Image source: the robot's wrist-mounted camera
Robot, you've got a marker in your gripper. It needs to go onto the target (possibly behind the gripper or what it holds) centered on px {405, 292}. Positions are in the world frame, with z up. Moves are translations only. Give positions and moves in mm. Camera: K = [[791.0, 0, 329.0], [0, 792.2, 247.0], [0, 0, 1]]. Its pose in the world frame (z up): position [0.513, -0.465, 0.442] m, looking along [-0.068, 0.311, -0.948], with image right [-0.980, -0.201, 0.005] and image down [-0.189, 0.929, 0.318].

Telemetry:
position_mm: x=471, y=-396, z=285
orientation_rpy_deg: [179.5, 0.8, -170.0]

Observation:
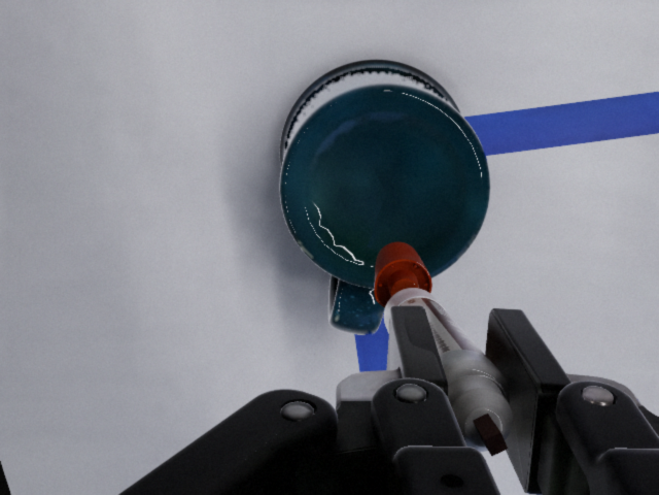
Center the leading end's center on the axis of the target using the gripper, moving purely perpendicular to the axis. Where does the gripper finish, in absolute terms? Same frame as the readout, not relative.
x=474, y=-402, z=285

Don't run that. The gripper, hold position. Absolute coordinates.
x=471, y=-396, z=285

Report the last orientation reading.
[179.5, 0.8, -170.0]
